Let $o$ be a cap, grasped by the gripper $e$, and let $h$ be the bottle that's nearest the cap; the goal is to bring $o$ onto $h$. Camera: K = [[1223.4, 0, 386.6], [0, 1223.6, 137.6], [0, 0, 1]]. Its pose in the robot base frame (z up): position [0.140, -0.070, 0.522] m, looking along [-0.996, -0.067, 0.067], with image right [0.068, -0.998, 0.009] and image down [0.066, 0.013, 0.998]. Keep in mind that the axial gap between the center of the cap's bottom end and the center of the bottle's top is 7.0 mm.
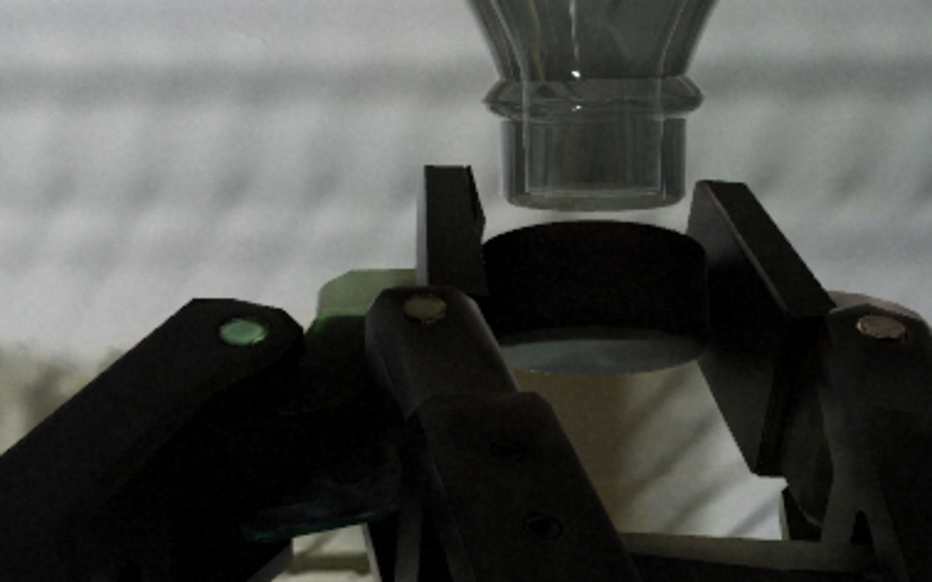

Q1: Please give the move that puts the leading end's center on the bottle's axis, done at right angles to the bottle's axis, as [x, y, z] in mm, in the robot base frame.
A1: [-2.8, -1.1, 0.0]

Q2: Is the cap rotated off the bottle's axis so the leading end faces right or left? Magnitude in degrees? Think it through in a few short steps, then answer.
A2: Leading end at [588, 257]
10 mm back along its center line: [590, 331]
If it were straight, that would be at [588, 332]
The difference has a component of 2.3 px right
At about 7.78 px/mm, that's 2.3 / 7.78 = 0.3 mm
Its tail end leans asin(0.3 / 10) = 2° that way, so its leading end points left
Answer: Left, 2°

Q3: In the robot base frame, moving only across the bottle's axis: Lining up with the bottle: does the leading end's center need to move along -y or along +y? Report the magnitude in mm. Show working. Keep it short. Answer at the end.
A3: Move right ≈ 0.4 mm, along [0.23, -0.97, 0.00]
Move farther from the camera ≈ 3.0 mm, along [-0.97, -0.23, 0.00]
y: 0.4 × -0.97 + 3.0 × -0.23 = -1.1 mm
Answer: -y, 1.1 mm

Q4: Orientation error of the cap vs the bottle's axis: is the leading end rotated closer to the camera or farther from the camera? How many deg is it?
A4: Farther, 27°

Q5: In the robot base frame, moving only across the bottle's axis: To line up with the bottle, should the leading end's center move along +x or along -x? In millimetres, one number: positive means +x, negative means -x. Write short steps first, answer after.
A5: Move right ≈ 0.4 mm, along [0.23, -0.97, 0.00]
Move farther from the camera ≈ 3.0 mm, along [-0.97, -0.23, 0.00]
x: 0.4 × 0.23 + 3.0 × -0.97 = -2.8 mm
Answer: -2.8

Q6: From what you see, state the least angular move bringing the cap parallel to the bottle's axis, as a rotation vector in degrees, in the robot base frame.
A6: [5, -27, 0]
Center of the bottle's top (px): [591, 201]
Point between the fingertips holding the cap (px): [576, 236]
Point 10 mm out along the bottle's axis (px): [591, 275]
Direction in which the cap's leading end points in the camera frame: [0.04, -0.92, 0.39]
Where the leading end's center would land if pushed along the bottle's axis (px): [588, 204]
